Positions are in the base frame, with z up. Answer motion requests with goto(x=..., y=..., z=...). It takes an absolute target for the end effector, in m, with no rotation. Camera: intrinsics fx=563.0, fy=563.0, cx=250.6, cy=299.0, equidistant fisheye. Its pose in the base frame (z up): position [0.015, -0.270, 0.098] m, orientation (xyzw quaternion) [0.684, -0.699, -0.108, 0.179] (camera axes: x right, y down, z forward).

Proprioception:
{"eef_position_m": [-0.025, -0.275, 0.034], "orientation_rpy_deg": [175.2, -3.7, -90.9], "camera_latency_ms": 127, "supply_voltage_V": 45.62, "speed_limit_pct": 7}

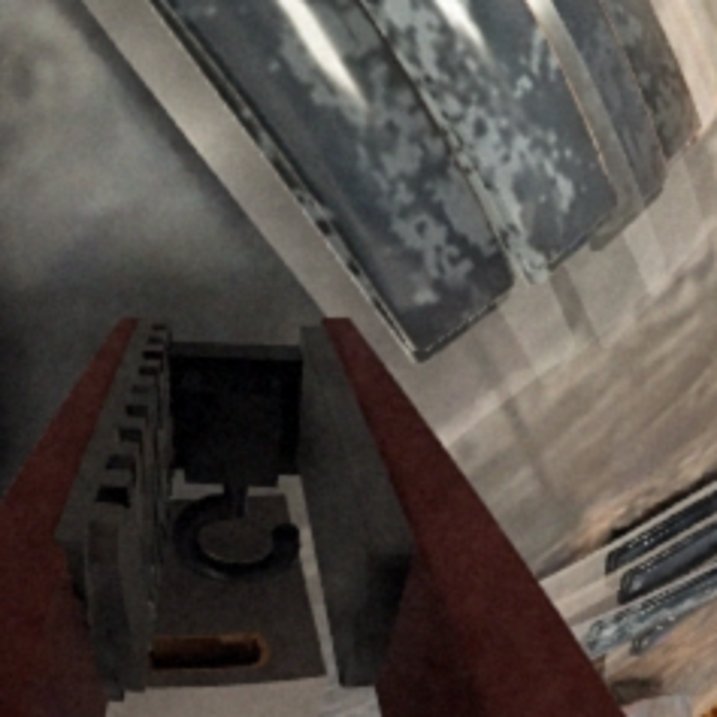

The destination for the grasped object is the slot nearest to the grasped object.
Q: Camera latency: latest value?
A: 127 ms
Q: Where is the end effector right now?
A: [-0.025, -0.275, 0.034]
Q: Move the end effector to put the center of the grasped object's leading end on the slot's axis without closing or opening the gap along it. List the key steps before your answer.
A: Now at [-0.025, -0.275, 0.034]
Move by [0.000, 0.007, 0.004]
x: -0.025 + 0.000 = -0.025
y: -0.275 + 0.007 = -0.268
z: 0.034 + 0.004 = 0.038
Answer: goto(x=-0.025, y=-0.268, z=0.038)
